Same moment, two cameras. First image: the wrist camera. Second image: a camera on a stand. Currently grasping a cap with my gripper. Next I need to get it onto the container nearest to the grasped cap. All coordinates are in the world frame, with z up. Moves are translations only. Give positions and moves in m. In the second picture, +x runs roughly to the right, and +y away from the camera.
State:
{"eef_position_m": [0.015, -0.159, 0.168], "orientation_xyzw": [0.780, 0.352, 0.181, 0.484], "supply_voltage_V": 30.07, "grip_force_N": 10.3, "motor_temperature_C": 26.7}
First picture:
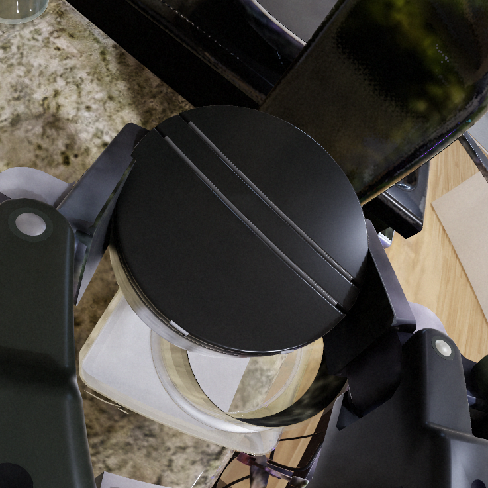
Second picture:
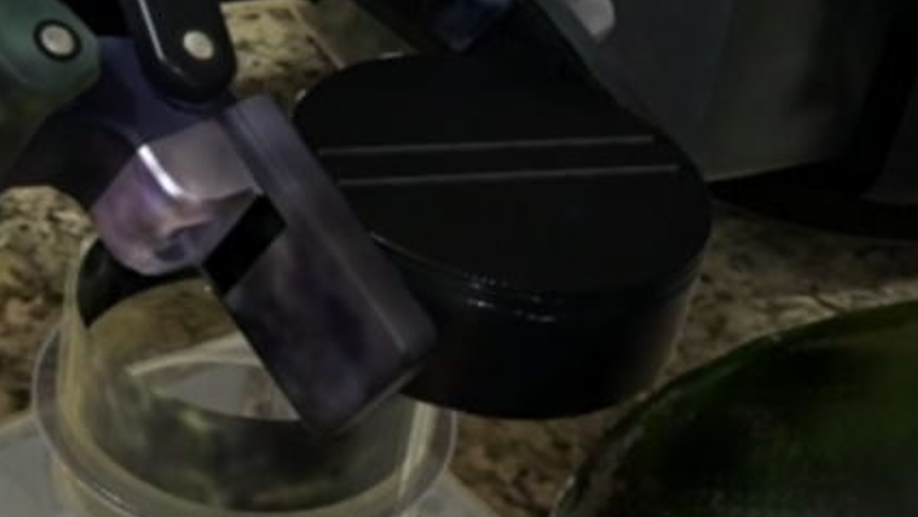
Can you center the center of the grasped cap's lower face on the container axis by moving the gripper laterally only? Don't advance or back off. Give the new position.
[-0.012, -0.162, 0.168]
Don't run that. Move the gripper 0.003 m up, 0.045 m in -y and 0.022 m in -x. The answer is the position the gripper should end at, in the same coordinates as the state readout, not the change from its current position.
[-0.007, -0.204, 0.171]
